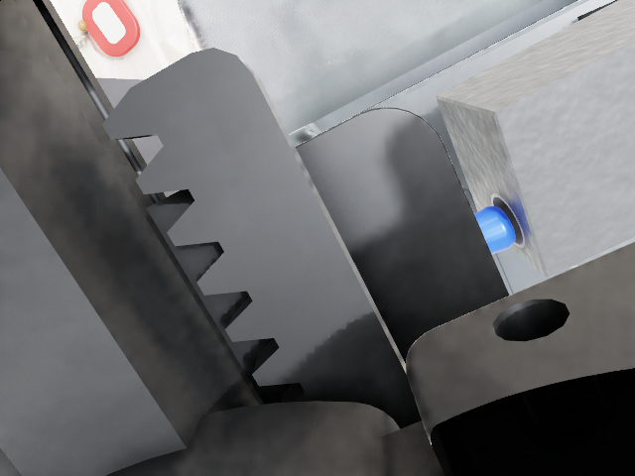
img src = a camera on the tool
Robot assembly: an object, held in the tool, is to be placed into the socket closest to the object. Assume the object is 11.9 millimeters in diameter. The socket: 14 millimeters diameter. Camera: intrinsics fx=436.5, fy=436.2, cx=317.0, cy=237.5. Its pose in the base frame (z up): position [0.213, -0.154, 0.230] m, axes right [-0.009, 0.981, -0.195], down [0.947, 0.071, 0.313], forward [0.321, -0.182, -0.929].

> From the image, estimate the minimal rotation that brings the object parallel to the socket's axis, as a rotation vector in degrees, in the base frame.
[-1, 0, 0]
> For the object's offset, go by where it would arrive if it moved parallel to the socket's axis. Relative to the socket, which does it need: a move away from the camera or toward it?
away
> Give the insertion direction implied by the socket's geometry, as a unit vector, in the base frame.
[-0.46, 0.86, -0.21]
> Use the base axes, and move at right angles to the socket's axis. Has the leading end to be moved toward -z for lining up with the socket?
yes
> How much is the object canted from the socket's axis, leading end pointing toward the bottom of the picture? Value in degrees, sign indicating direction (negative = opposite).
+1
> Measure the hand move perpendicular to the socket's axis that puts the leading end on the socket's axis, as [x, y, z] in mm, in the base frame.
[0.9, -0.3, -3.1]
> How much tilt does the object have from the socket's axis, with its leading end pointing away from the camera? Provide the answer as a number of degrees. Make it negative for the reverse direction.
-1
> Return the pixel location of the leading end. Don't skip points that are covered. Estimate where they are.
(506, 223)
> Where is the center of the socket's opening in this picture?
(507, 220)
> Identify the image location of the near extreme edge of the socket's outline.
(514, 217)
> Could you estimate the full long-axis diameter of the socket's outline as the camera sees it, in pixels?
54 px
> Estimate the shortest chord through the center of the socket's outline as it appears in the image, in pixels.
16 px
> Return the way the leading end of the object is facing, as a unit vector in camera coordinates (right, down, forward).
[0.89, -0.44, -0.13]
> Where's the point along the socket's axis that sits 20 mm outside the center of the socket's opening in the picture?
(437, 254)
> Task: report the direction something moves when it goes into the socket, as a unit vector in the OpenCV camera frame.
[0.89, -0.44, -0.11]
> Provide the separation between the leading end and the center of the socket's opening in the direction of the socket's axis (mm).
2 mm
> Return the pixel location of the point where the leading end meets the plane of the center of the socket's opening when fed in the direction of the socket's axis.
(511, 220)
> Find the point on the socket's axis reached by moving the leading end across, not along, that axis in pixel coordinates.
(502, 223)
